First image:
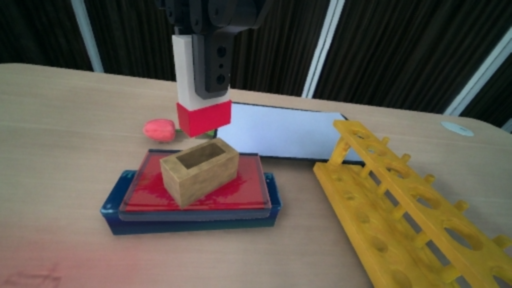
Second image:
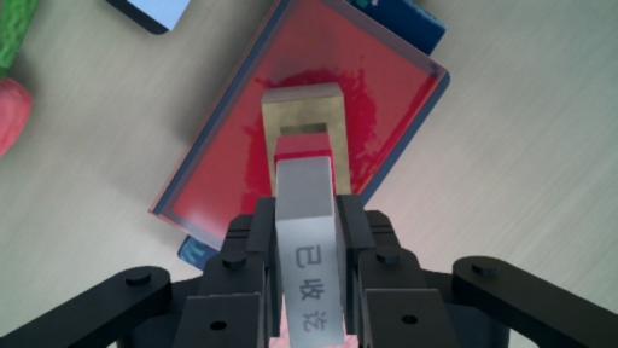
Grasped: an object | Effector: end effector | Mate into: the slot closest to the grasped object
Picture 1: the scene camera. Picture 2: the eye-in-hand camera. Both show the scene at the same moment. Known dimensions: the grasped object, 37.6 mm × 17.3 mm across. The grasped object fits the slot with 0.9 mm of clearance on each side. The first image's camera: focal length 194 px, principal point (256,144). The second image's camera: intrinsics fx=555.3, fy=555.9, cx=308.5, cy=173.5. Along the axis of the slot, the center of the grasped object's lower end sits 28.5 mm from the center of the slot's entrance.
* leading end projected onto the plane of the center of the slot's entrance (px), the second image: (306,164)
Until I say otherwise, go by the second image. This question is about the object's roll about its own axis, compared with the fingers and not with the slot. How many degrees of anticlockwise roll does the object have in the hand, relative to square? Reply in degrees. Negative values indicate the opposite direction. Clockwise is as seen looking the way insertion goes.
4
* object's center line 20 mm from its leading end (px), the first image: (205,103)
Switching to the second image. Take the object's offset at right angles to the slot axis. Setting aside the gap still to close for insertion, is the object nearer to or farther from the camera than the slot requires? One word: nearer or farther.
nearer
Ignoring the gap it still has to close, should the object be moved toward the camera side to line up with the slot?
No
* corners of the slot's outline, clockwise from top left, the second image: (276,127), (327,122), (335,219), (287,223)
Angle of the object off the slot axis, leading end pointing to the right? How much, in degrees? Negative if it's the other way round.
0
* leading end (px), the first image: (206,125)
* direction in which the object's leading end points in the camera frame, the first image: [-0.12, 0.80, 0.59]
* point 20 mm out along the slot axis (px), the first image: (201,135)
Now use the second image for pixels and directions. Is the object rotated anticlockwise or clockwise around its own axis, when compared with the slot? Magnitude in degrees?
0 degrees
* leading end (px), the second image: (307,187)
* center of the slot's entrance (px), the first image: (202,154)
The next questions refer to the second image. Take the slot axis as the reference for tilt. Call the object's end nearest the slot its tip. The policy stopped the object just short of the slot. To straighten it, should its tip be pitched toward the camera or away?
Its tip should be pitched away from the camera.
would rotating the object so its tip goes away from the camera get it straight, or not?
yes
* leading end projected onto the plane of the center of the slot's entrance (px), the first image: (206,153)
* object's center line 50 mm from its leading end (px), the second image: (310,256)
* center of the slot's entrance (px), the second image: (306,174)
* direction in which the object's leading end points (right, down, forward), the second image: [-0.02, -0.33, 0.95]
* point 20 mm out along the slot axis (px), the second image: (307,191)
